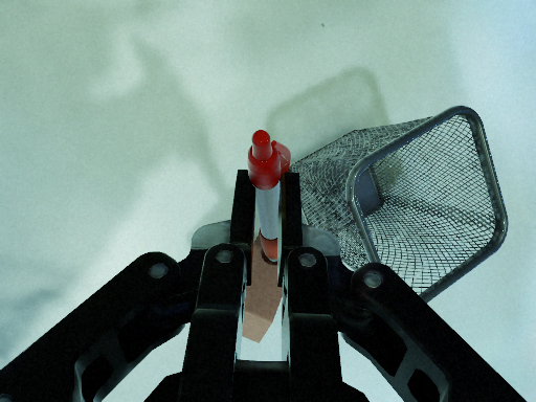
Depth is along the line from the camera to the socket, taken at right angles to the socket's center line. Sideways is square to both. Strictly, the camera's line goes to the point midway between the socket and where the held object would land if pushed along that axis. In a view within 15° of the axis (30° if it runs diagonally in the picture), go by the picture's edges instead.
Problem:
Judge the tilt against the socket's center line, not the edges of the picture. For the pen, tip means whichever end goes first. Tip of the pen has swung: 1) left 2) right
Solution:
2
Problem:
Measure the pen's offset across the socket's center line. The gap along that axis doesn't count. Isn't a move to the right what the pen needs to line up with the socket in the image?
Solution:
No
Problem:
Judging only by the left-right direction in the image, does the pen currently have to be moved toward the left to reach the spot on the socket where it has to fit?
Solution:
Yes
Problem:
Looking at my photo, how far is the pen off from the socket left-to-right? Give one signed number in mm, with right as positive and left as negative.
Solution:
+2 mm
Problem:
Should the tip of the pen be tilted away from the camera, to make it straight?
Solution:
No
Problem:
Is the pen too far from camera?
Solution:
No
